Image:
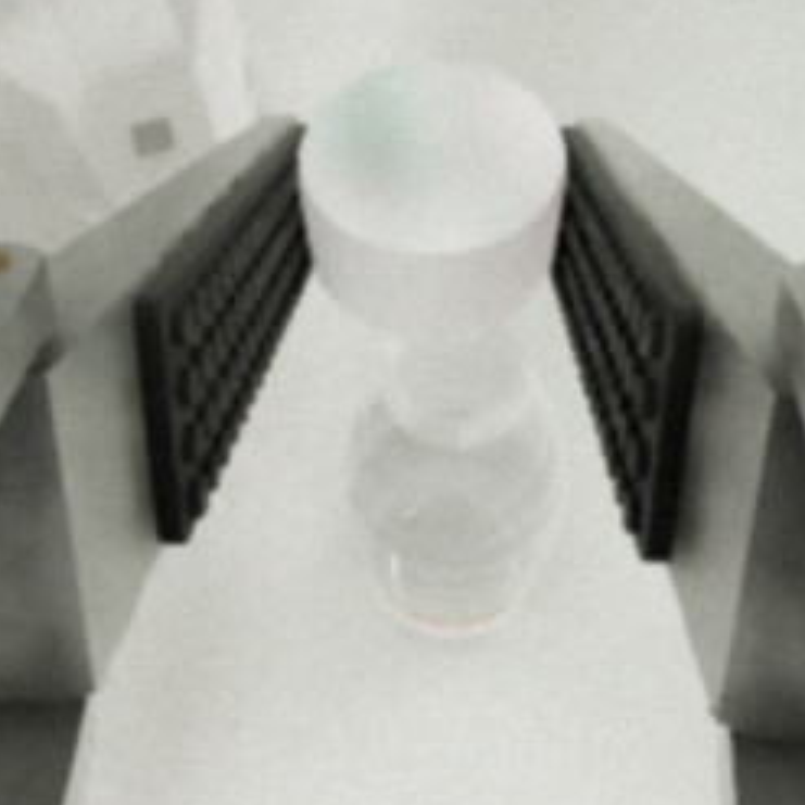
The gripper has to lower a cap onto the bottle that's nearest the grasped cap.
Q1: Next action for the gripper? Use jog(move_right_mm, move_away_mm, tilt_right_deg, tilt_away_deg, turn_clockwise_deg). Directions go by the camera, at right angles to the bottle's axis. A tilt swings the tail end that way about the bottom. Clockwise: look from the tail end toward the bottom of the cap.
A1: jog(4.6, 0.0, 0, -10, 0)
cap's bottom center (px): x=431, y=246
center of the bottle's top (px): x=457, y=349
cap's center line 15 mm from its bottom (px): x=431, y=170
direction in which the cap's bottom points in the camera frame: [0.03, 0.54, 0.84]
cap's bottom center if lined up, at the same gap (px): x=464, y=247
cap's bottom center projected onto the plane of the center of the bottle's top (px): x=431, y=348
